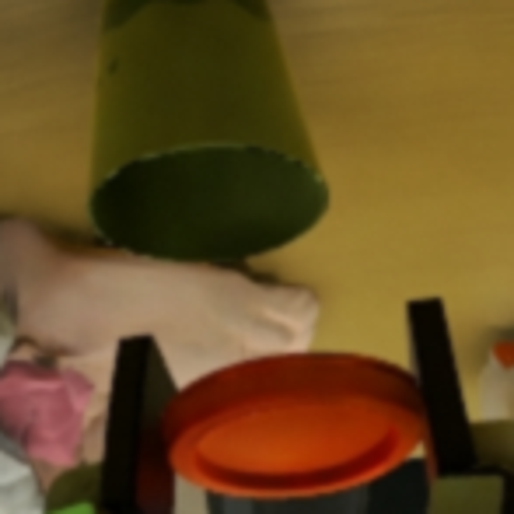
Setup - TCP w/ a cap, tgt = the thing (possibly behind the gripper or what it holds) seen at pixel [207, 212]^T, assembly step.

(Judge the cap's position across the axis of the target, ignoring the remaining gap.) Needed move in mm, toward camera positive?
20.0 mm
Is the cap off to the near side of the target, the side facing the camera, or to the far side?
far
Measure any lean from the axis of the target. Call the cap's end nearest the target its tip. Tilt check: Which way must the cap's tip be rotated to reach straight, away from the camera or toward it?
The tip must be rotated 14° toward the camera.
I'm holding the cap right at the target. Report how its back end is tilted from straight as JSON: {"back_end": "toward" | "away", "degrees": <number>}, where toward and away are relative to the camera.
{"back_end": "toward", "degrees": 14}
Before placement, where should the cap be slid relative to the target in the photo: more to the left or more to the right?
It should be slid more to the left.
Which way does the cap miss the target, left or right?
right
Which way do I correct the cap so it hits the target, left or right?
left
